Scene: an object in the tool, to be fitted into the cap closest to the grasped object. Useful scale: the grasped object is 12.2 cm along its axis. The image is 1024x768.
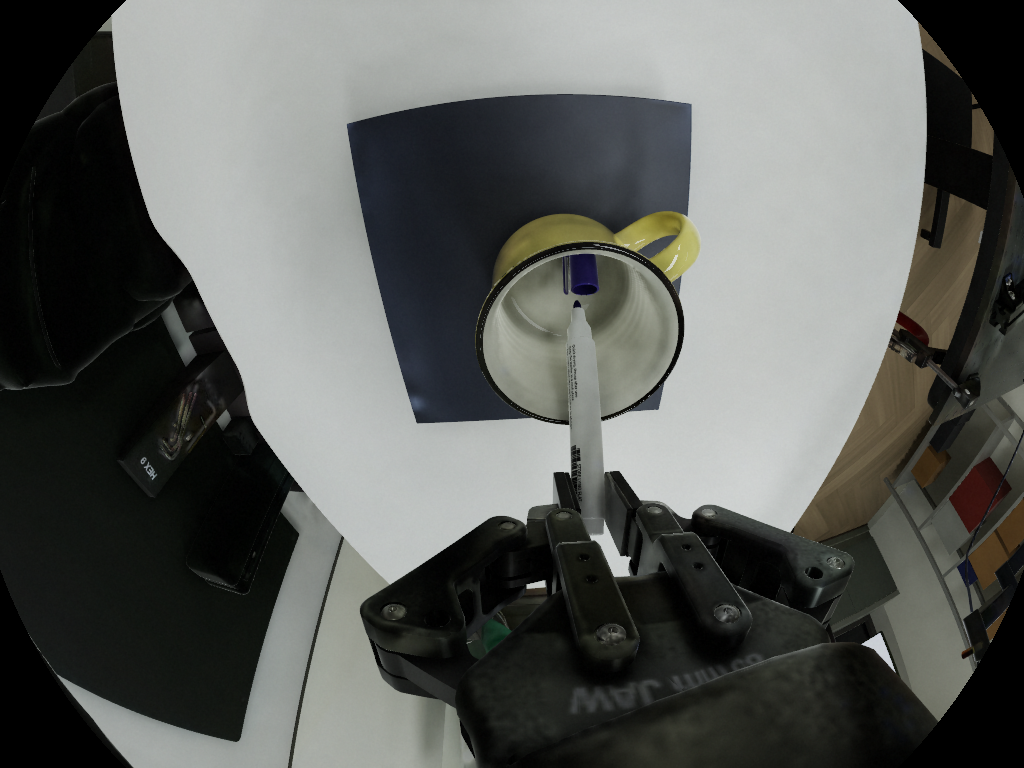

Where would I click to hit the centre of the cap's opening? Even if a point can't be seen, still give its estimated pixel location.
[585, 289]
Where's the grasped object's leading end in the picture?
[576, 300]
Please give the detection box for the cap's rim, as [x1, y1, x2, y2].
[573, 284, 597, 294]
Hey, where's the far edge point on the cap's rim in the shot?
[585, 294]
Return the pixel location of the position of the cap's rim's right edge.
[597, 289]
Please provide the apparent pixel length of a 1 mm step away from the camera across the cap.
0.8
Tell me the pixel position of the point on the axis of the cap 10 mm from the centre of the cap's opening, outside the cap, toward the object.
[586, 306]
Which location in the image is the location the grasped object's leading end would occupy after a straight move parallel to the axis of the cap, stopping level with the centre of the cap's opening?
[576, 292]
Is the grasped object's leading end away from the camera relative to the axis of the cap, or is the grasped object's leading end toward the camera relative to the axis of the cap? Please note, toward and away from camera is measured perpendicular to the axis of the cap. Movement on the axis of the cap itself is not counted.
Away
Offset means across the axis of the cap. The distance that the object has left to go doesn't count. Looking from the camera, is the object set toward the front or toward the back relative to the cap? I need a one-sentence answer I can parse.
It is set toward the back.
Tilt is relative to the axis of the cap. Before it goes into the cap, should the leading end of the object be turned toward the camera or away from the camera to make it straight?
toward
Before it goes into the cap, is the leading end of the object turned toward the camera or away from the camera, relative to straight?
away
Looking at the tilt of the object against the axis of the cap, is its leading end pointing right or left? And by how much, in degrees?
Left, 2°
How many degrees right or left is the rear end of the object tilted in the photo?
2° right.
